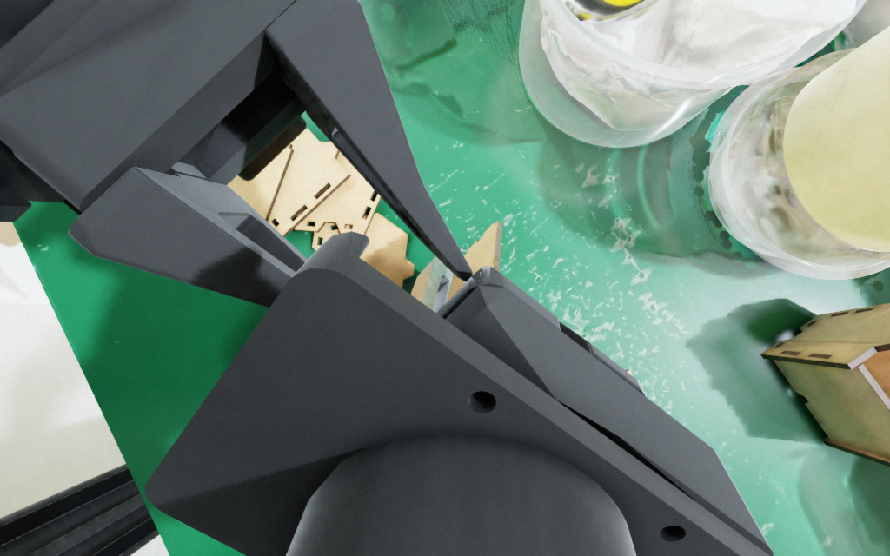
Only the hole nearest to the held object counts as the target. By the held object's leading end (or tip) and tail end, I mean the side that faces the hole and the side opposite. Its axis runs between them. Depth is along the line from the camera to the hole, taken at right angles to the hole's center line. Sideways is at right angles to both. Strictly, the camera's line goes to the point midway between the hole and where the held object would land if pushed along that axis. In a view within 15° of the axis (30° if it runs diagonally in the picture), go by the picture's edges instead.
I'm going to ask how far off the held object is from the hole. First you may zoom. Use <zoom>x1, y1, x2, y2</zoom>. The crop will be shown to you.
<zoom>350, 150, 570, 370</zoom>
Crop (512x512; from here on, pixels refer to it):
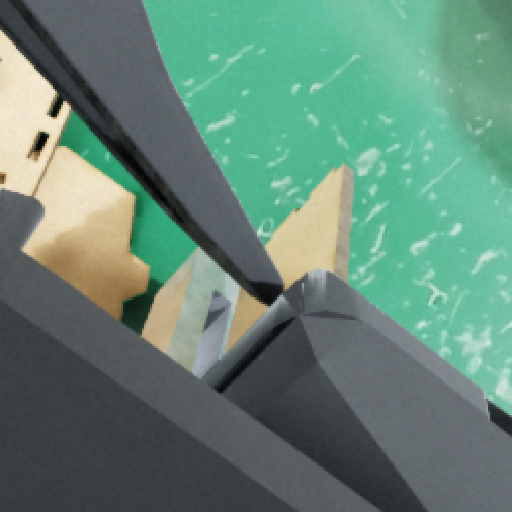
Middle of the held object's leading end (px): [234, 339]
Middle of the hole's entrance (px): [204, 371]
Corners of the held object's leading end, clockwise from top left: [245, 266], [255, 274], [220, 431], [207, 421]
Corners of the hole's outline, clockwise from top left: [214, 289], [231, 302], [190, 480], [167, 463]
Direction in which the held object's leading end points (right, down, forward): [-0.61, 0.64, 0.48]
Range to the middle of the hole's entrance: 18.7 cm
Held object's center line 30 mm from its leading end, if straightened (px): [340, 228]
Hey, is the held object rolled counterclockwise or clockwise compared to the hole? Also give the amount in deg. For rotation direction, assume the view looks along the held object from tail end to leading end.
Counterclockwise, 1°
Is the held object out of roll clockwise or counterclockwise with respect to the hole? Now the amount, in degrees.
Counterclockwise, 1°
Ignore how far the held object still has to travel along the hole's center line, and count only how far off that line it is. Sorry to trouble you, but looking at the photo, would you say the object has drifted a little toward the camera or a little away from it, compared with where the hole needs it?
away
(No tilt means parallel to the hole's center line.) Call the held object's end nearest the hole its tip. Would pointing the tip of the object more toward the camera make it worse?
No
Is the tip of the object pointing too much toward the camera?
No
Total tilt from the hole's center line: 3°
